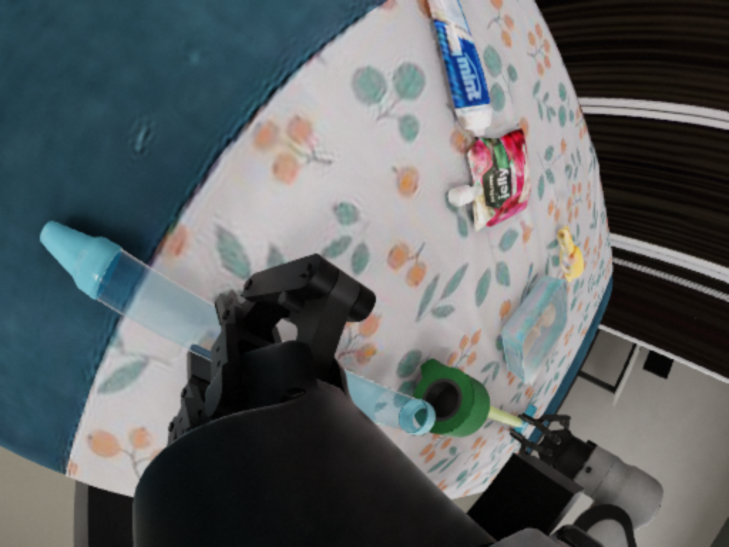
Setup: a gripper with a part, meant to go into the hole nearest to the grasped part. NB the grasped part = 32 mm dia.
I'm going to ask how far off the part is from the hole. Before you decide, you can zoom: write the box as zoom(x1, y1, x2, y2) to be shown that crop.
zoom(330, 340, 510, 520)
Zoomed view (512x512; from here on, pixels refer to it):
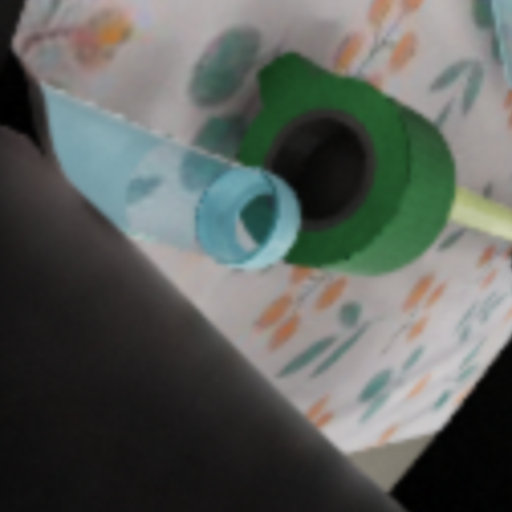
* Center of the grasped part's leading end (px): (261, 223)
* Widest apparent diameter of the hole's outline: 106 px
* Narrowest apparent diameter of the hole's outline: 90 px
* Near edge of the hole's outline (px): (363, 181)
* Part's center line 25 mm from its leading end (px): (212, 207)
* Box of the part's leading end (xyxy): [224, 178, 301, 269]
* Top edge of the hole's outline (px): (334, 119)
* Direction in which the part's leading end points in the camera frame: [0.70, 0.49, 0.51]
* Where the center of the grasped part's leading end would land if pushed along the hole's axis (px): (297, 232)
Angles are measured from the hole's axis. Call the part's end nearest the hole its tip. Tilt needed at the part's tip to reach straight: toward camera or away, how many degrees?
Away, 7°
